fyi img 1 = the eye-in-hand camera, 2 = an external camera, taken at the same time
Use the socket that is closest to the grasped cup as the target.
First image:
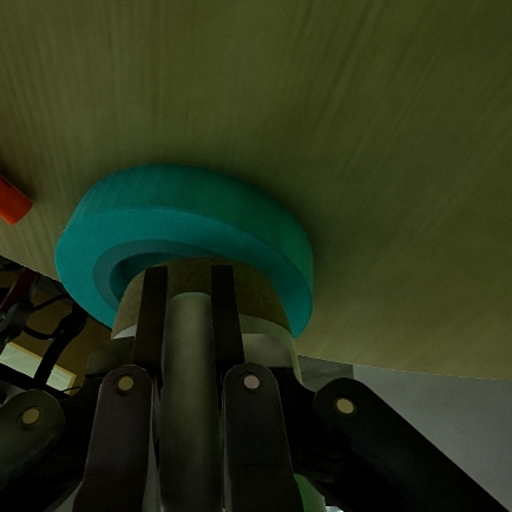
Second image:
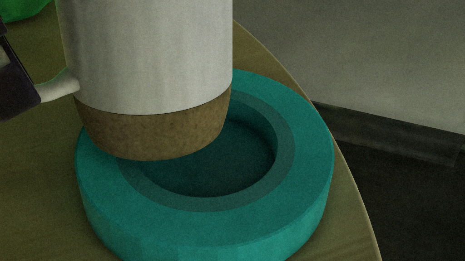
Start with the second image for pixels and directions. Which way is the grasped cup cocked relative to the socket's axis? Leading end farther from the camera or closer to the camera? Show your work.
Leading end at (157, 127)
50 mm back along its center line: (149, 44)
If it were straight, that would be at (150, 55)
The difference has a component of 12.9 px farther from the camera
At about 1.1 px/mm, that's 12.9 / 1.1 = 11.7 mm
Its back end leans asin(11.7 / 50) = 14° that way, so its leading end points closer to the camera
=> Closer
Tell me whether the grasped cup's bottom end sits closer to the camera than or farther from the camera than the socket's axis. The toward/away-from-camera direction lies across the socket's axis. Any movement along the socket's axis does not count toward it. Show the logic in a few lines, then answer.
The second image: leading end at (157, 127), socket at (205, 141)
The first image: leading end at (199, 294), socket at (179, 298)
Let g be the gap along the axis, d the offset away from the second image's camera, and s the offset to the right in the second image
s ≈ -27.4 mm
In the second image it looks 8.6 mm out along the axis: 0.72 g + 0.7 d + 0.04 s = 8.6
In the first image it looks 9.6 mm across the axis (right is positive): 0.98 d - 0.21 s = 9.6
Solving: g = 9.7 mm, d = 3.9 mm
=> Farther
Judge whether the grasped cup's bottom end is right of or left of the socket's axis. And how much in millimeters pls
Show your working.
Leading end at (157, 127), socket at (205, 141)
Gap along the axis ≈ 9.8 mm
Pushed straight in, it lands at (158, 139)
Its miss has a component of 47.3 px left
Scale that way ≈ 1.72 px/mm
Offset = 47.3 / 1.72 = 27.5 mm
=> Left, 27.5 mm
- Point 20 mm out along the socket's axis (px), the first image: (171, 329)
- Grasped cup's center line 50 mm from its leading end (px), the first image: (203, 395)
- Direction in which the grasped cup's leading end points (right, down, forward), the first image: [-0.03, -0.80, 0.60]
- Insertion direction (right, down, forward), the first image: [0.19, -0.73, 0.65]
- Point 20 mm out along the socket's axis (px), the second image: (205, 116)
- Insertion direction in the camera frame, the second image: [-0.03, 0.73, 0.68]
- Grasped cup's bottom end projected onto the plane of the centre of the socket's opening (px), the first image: (202, 278)
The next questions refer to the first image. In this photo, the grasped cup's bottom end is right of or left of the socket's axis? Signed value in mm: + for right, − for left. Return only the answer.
10.3
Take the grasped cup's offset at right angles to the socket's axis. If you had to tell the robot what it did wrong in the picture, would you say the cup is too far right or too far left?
I'd say it's too far right.
